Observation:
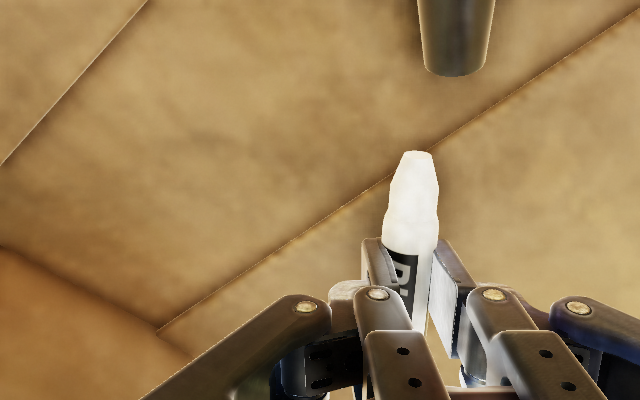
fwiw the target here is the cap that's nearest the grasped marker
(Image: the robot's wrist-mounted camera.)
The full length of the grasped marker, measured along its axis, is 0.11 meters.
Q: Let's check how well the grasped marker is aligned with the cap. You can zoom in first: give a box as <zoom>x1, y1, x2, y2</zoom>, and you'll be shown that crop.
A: <zoom>270, 40, 580, 350</zoom>
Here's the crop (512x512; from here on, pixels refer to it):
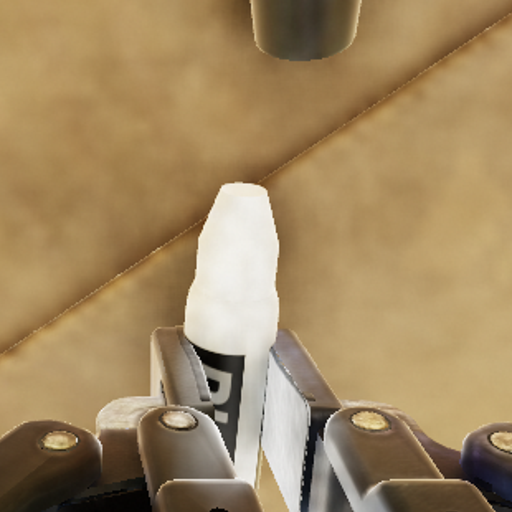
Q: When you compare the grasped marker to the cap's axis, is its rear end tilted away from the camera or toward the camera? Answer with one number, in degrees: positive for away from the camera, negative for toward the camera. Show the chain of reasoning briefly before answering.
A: Leading end at (243, 189)
50 mm back along its center line: (220, 427)
If it were straight, that would be at (248, 379)
The difference has a component of 56.5 px toward the camera
At about 3.72 px/mm, that's 56.5 / 3.72 = 15.2 mm
Its rear end leans asin(15.2 / 50) = 18° that way, so its leading end points away from the camera
=> -18
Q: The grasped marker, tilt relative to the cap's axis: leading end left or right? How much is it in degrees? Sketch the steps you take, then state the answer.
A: Leading end at (243, 189)
50 mm back along its center line: (220, 427)
If it were straight, that would be at (248, 379)
The difference has a component of 25.5 px left
At about 4.88 px/mm, that's 25.5 / 4.88 = 5.2 mm
Its rear end leans asin(5.2 / 50) = 6° that way, so its leading end points right
=> 6 deg right
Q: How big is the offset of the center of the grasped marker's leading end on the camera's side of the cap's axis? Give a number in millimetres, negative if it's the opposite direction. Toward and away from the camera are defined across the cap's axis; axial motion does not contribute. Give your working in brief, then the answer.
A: Leading end at (243, 189), cap at (304, 37)
Gap along the axis ≈ 26.1 mm
Pushed straight in, it lands at (240, 53)
Its miss has a component of 12.6 px toward the camera
Scale that way ≈ 2.87 px/mm
Offset = 12.6 / 2.87 = 4.4 mm
=> 4.4
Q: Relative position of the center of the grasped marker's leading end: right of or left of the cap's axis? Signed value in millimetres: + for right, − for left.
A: -9.8
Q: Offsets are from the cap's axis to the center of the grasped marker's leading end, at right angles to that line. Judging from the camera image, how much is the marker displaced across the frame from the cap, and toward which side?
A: 9.8 mm toward the left
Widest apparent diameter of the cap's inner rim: 96 px
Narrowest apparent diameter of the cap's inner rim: 41 px
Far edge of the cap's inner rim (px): (303, 17)
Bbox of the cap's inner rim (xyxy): [256, 17, 352, 58]
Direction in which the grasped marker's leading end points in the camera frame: [0.02, -0.92, -0.40]
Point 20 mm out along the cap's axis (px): (301, 145)
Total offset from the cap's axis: 10.8 mm
